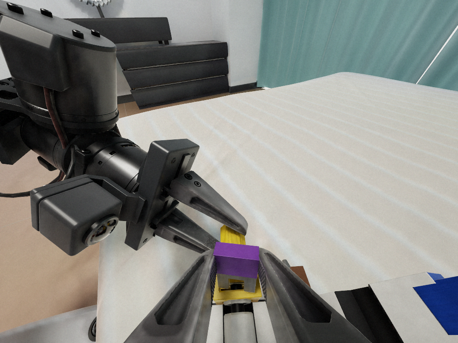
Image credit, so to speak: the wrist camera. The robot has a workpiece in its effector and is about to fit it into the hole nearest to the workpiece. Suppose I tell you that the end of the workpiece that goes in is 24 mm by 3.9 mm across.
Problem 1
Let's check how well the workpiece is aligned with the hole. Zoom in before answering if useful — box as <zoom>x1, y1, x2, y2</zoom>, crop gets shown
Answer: <zoom>190, 230, 290, 330</zoom>
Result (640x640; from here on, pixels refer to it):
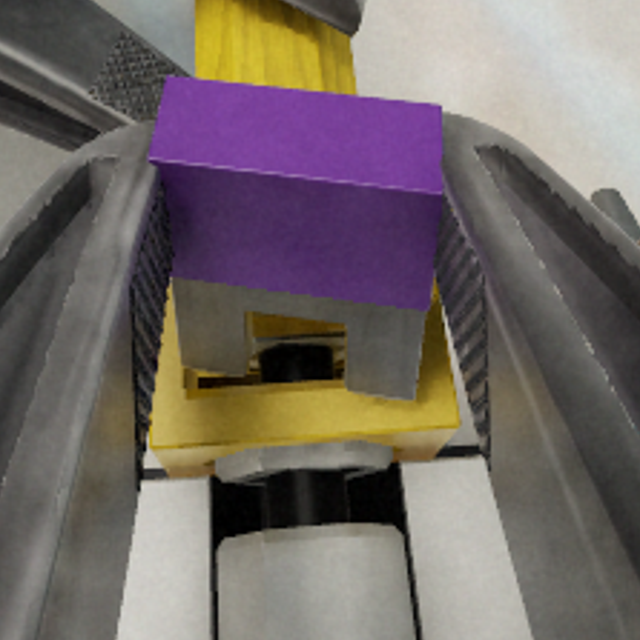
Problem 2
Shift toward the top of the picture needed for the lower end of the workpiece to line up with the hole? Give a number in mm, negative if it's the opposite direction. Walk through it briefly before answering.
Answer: Leading end at (297,376), hole at (299,351)
Gap along the axis ≈ 0.8 mm
Pushed straight in, it lands at (297,377)
Its miss has a component of 25.8 px toward the bottom of the picture
Scale that way ≈ 11.67 px/mm
Offset = 25.8 / 11.67 = 2.2 mm
Answer: 2.2
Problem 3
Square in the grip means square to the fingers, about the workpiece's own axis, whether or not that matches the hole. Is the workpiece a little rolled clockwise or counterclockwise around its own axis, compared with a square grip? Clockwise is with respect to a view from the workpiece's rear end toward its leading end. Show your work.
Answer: Across its leading end, its midline runs from (192,361) to (405,391)
Square in the fingers, that would run from (190,378) to (404,374)
So it's rolled about 8° clockwise
Answer: Clockwise
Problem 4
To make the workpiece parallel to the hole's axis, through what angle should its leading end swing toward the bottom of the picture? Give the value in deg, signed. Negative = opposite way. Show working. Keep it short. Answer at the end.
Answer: Leading end at (297,376)
30 mm back along its center line: (297,215)
If it were straight, that would be at (302,309)
The difference has a component of 97.2 px toward the top of the picture
At about 13.43 px/mm, that's 97.2 / 13.43 = 7.2 mm
Its rear end leans asin(7.2 / 30) = 14° that way, so its leading end points toward the bottom of the picture
Answer: -14
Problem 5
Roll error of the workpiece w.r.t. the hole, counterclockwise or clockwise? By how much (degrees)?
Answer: 10 degrees clockwise
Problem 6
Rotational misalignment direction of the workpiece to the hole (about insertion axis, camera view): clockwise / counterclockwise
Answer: clockwise
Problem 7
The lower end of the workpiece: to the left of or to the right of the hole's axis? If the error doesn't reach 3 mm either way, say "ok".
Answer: ok
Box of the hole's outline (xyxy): [184, 308, 420, 397]
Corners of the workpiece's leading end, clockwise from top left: (194,346), (405,376), (405,407), (189,375)
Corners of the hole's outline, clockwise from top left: (184,324), (409,308), (420,380), (184,397)
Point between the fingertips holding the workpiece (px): (293,179)
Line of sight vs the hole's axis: 9 degrees
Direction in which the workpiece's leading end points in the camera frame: [0.02, 0.87, 0.49]
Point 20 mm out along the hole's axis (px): (302,308)
